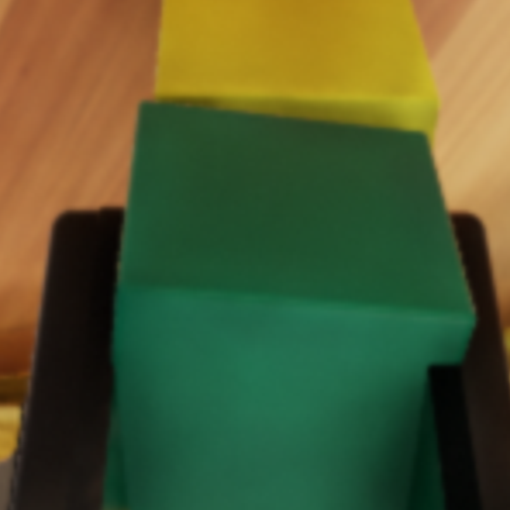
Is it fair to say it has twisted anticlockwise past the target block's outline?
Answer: No
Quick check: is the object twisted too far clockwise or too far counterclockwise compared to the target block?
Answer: clockwise
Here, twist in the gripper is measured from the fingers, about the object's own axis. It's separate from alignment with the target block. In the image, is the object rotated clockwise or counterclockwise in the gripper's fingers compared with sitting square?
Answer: clockwise
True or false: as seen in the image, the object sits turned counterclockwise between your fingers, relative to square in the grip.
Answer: False
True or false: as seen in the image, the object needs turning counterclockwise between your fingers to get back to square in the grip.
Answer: True
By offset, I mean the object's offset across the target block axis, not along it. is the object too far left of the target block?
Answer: yes
